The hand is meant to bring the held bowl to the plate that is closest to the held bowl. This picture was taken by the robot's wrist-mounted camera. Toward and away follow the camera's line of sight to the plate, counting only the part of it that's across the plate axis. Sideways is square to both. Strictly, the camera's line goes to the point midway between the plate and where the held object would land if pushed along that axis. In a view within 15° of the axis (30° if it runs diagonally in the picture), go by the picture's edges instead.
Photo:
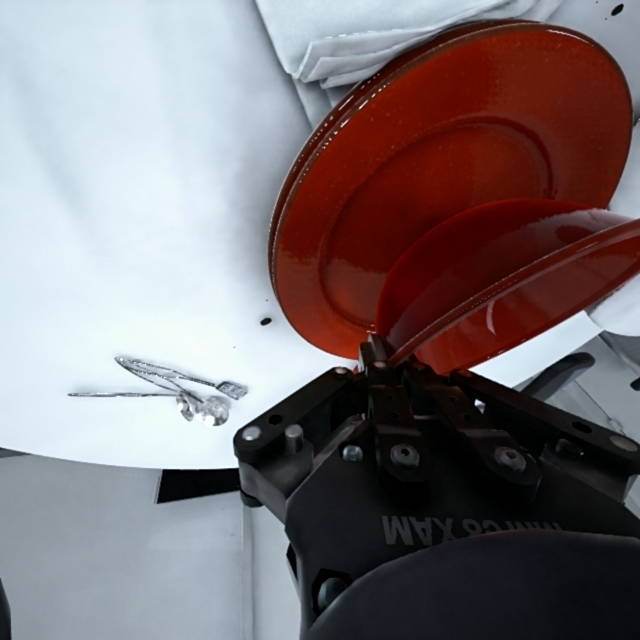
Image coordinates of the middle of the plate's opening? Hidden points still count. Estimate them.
(441, 266)
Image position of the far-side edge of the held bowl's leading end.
(460, 282)
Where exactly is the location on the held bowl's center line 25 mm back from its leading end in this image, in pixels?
(465, 289)
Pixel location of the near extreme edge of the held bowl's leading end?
(421, 233)
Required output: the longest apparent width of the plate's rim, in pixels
392 px
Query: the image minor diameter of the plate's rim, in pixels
238 px
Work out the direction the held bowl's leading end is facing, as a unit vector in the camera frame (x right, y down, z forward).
[-0.33, -0.81, 0.48]
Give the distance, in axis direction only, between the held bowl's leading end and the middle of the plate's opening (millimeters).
14.8 mm
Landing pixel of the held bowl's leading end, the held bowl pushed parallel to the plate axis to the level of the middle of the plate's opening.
(435, 251)
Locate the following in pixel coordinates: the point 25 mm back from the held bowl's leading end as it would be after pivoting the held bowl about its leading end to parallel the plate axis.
(463, 285)
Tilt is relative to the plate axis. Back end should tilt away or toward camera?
toward
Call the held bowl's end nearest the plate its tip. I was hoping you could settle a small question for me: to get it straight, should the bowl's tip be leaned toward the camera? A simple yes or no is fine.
No
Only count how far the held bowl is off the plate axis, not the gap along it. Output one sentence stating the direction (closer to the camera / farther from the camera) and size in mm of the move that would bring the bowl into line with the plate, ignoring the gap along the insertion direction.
Move it 18.0 mm farther from the camera.
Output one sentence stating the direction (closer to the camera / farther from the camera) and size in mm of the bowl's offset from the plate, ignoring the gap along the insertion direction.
The bowl is 18.0 mm closer to the camera.
